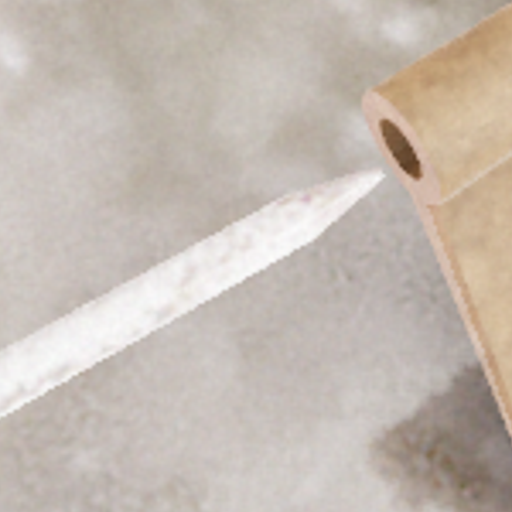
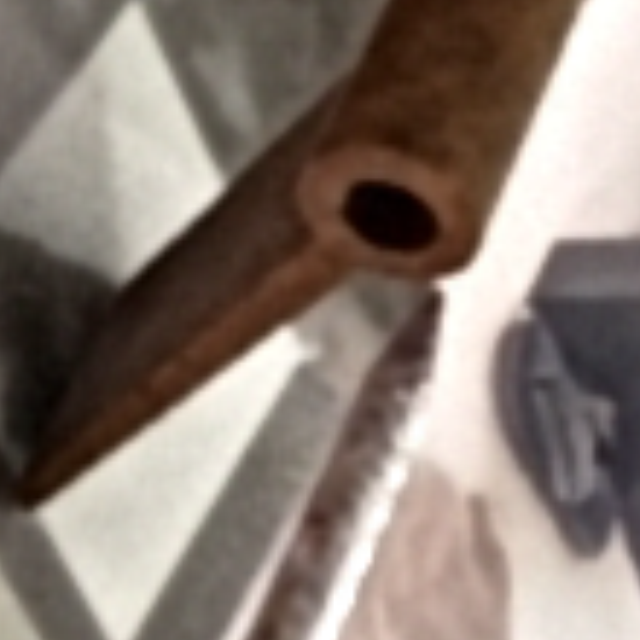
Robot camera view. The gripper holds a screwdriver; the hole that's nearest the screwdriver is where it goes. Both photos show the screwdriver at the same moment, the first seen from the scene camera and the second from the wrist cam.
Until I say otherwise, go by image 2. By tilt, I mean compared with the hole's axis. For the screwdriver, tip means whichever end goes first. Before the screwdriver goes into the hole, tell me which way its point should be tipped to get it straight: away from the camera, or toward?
Toward
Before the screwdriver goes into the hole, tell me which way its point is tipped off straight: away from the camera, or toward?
Away
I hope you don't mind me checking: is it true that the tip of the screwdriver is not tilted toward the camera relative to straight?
Yes
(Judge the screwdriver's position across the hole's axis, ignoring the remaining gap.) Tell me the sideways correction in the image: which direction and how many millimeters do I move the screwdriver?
Left, 5 mm
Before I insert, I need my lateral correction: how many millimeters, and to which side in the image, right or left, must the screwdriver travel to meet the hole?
5 mm, left
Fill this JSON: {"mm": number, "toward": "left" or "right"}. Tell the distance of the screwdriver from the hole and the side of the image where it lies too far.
{"mm": 5, "toward": "right"}
